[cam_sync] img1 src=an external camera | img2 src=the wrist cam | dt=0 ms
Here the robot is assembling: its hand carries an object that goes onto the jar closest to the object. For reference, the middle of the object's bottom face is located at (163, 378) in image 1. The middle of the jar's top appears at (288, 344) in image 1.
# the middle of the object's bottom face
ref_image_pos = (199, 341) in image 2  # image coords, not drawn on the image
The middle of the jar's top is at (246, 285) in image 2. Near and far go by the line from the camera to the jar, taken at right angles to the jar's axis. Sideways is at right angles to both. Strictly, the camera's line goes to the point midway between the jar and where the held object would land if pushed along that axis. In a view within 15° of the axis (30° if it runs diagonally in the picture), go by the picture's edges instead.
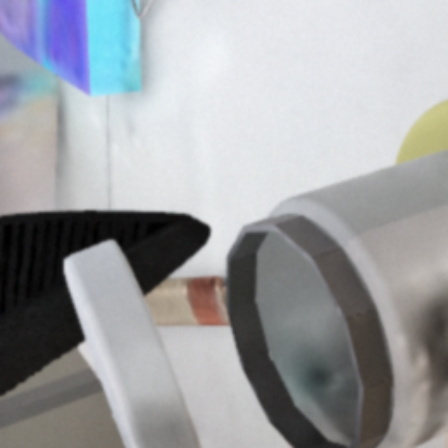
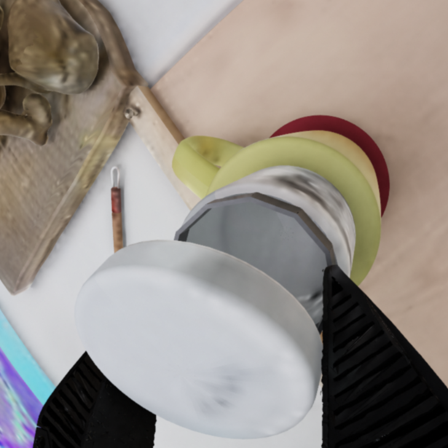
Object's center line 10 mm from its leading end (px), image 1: (115, 397)
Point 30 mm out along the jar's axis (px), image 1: (159, 394)
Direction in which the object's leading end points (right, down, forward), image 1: [0.91, -0.33, 0.25]
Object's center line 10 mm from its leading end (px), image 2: (183, 371)
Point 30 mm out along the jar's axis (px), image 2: (205, 335)
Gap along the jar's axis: 26.6 mm
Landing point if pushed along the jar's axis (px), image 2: (236, 297)
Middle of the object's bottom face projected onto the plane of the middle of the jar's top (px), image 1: (275, 336)

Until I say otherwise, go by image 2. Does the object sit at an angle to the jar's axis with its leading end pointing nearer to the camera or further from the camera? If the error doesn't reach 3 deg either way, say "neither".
Nearer

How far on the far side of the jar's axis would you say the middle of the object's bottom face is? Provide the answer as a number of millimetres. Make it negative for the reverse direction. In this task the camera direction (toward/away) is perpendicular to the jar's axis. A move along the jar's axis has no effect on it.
+5.4

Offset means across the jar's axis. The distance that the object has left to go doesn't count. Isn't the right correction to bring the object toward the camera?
Yes

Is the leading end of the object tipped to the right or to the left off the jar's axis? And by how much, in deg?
Left, 9.3 deg

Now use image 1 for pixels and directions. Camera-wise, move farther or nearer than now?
Nearer

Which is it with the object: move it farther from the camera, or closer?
Move it closer to the camera, 4.6 mm.
